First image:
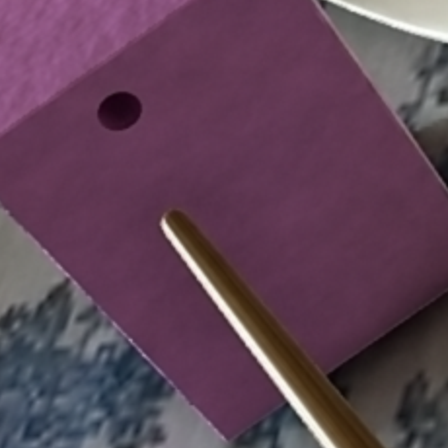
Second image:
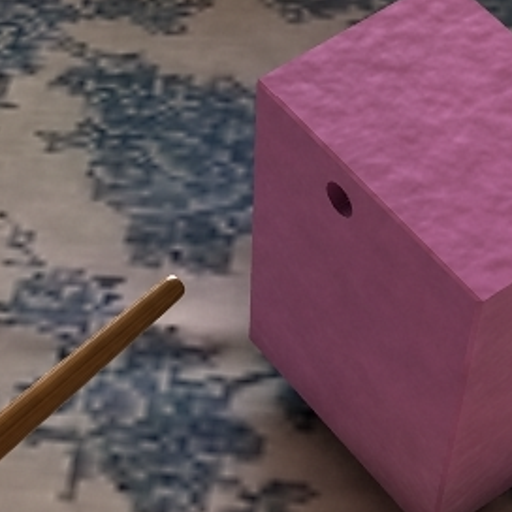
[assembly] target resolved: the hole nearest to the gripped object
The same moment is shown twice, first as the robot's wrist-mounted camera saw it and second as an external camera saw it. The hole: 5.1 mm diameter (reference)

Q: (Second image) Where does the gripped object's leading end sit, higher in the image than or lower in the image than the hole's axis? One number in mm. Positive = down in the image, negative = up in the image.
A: -1.3
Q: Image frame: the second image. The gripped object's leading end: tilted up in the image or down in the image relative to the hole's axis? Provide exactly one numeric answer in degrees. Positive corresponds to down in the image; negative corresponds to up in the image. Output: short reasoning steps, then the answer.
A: Leading end at (179, 282)
20 mm back along its center line: (53, 390)
If it were straight, that would be at (38, 366)
The difference has a component of 28.1 px down in the image
At about 8.64 px/mm, that's 28.1 / 8.64 = 3.3 mm
Its back end leans asin(3.3 / 20) = 9° that way, so its leading end points up in the image
=> -9
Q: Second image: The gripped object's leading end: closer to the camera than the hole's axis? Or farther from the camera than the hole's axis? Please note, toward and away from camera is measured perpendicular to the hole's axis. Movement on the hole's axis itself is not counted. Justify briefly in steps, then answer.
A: The second image: leading end at (179, 282), hole at (339, 199)
The first image: leading end at (171, 217), hole at (119, 111)
Let g be the gap along the axis, d the offset away from the second image's camera, and s the offset downward in the second image
s ≈ -1.3 mm
In the second image it looks 21.4 mm out along the axis: 0.91 g + 0.42 d = 21.4
In the first image it looks 12.1 mm out along the axis: 0.59 g + 0.76 d + 0.27 s = 12.1
Solving: g = 24.9 mm, d = -2.9 mm
=> closer
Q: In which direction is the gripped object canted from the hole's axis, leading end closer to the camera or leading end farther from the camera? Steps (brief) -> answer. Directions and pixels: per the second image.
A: If it were straight, the gripped object would be seen about 71° from end-on
It's seen about 74° from end-on
Its back end leans 74 - 71 = 3° farther from the camera, so its leading end points closer to the camera
=> closer
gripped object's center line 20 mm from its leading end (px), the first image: (260, 330)
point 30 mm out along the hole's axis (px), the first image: (198, 264)
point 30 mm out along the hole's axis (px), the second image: (142, 317)
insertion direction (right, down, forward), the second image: [0.82, -0.47, 0.32]
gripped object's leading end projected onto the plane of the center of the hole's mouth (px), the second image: (341, 186)
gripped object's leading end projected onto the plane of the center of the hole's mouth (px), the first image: (106, 93)
